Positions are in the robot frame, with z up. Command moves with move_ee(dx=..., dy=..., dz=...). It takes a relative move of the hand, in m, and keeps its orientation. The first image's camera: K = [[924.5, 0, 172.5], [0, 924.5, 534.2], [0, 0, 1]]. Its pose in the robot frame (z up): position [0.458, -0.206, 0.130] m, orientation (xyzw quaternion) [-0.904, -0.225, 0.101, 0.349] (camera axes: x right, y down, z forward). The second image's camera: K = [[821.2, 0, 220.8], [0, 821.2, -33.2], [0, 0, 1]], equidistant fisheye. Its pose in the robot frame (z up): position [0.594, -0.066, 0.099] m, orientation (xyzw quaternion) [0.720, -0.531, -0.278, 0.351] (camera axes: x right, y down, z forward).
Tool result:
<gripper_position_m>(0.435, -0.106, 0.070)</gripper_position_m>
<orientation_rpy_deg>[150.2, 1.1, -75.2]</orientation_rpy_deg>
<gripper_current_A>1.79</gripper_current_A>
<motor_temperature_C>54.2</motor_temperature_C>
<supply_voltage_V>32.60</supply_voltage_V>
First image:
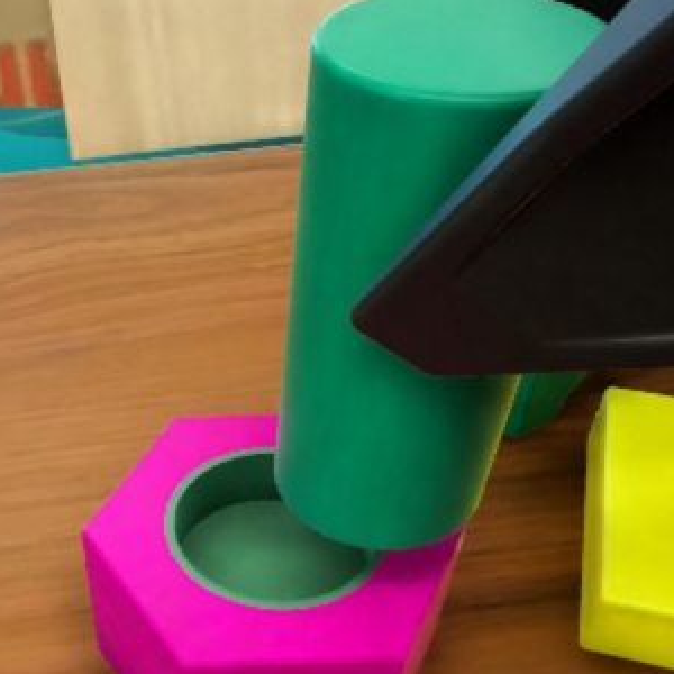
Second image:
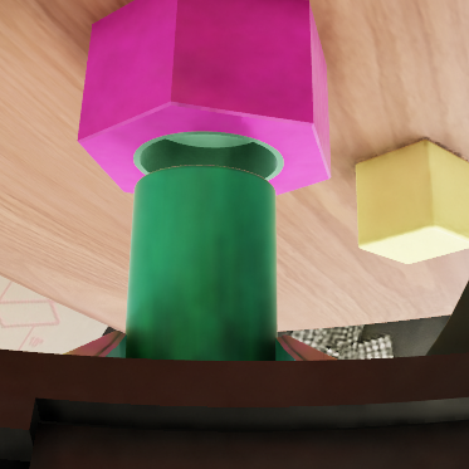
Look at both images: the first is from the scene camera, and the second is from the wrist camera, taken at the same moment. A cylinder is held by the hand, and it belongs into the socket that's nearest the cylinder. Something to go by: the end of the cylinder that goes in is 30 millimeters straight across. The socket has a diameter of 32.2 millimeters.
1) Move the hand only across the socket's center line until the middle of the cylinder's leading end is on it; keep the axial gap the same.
move_ee(dx=-0.013, dy=-0.004, dz=0.000)
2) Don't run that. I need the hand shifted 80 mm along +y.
move_ee(dx=0.000, dy=0.080, dz=0.000)
